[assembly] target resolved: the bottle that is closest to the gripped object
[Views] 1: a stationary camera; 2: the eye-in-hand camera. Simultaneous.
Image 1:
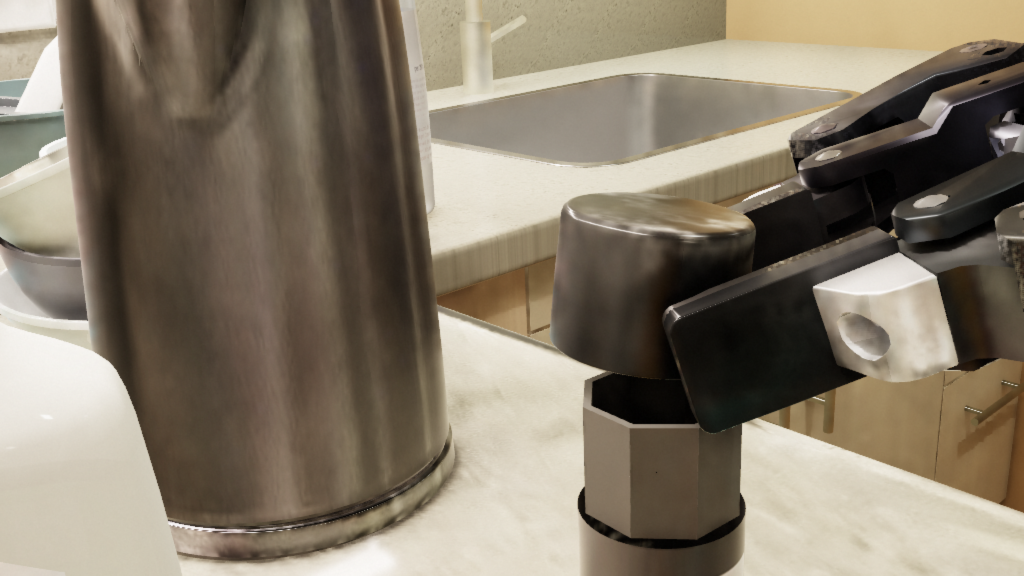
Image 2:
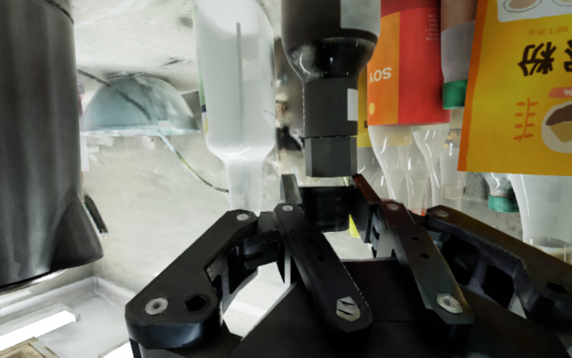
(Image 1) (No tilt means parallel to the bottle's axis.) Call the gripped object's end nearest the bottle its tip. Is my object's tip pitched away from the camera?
No.
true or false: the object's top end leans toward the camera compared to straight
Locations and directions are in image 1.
false
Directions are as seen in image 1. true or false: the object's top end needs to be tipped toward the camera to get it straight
true
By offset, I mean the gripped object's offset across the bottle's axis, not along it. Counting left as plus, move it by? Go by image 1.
-3 mm
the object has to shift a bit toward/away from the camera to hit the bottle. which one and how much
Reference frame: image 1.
toward, 6 mm
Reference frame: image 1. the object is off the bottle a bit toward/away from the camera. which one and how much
away, 6 mm
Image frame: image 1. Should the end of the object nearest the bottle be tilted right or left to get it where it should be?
right
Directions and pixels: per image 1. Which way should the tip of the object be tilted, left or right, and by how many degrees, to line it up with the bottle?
Right, 6.6 degrees
